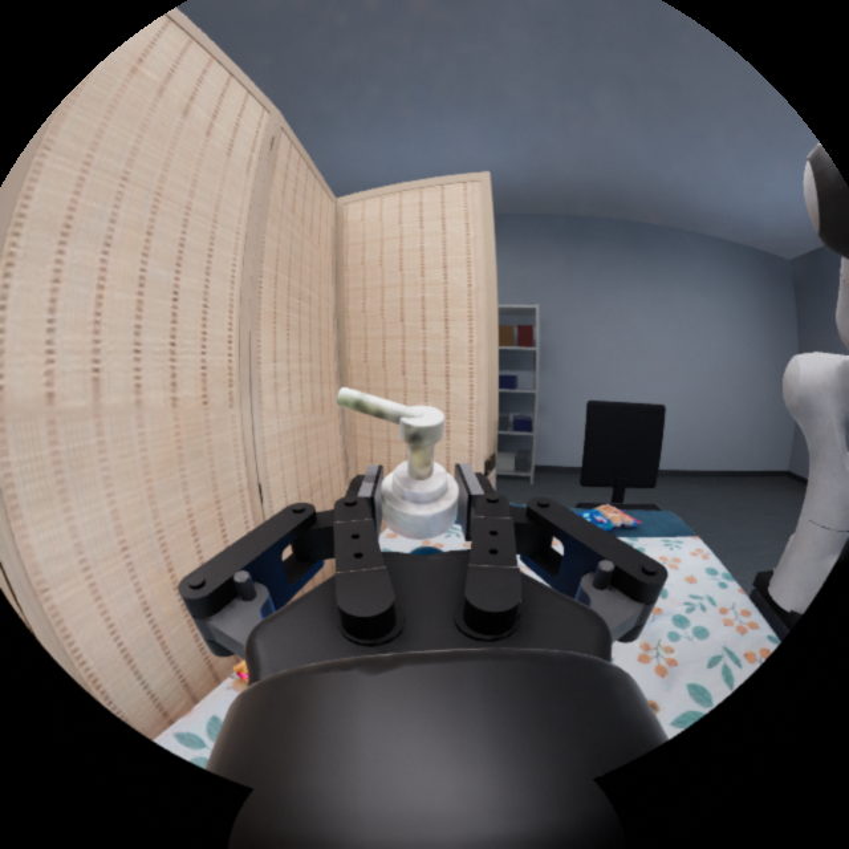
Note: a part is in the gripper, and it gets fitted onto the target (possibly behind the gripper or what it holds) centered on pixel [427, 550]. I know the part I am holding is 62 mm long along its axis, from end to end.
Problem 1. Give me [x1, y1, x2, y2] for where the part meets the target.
[330, 410, 510, 590]
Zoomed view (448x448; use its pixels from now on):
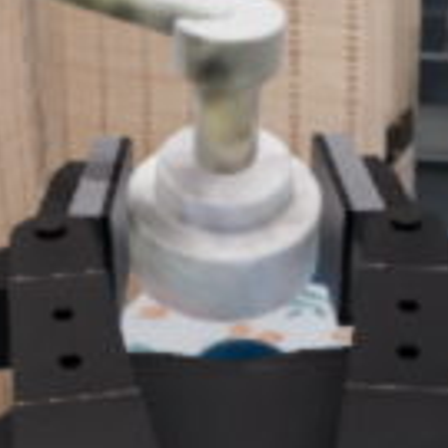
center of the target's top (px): (243, 348)
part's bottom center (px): (222, 256)
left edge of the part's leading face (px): (128, 252)
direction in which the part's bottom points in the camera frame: [-0.03, 0.88, 0.48]
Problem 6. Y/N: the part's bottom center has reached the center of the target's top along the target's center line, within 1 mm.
no
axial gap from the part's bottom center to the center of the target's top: 19.4 mm
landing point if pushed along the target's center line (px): (222, 342)
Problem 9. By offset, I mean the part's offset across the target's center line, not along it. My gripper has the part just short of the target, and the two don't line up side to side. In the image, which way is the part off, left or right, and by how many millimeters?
Left, 4.2 mm
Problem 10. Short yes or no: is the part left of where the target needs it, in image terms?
Yes
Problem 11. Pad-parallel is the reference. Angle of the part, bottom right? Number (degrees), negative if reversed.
-2
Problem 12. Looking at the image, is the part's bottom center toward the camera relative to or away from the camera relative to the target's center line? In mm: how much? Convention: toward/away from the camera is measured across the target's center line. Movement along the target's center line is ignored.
away, 2.6 mm
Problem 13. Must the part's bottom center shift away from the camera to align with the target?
no
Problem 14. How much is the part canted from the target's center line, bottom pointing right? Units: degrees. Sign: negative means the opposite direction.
-1
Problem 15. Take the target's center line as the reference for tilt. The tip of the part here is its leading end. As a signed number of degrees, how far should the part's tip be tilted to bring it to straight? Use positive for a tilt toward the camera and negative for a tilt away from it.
+20°
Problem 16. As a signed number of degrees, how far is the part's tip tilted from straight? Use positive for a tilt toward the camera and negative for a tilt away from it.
-20°
